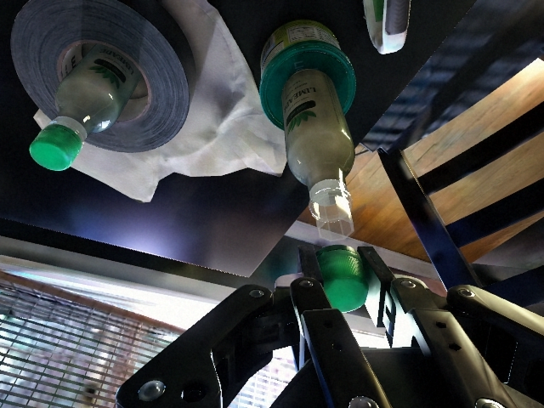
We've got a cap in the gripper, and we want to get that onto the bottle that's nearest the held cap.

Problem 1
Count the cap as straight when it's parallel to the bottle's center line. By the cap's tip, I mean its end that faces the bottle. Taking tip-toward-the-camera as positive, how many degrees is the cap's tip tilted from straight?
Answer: -11.1 degrees
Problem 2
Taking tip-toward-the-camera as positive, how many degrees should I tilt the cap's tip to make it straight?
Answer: 11.1 degrees
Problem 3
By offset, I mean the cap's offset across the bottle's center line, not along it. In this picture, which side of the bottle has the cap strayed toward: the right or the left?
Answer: It has strayed toward the left.
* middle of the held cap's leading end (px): [335, 263]
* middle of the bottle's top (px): [335, 229]
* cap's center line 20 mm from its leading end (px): [341, 294]
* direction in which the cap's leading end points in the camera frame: [0.01, -0.57, 0.82]
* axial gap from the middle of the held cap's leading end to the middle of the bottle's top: 23 mm
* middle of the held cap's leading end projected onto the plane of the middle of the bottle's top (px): [328, 228]
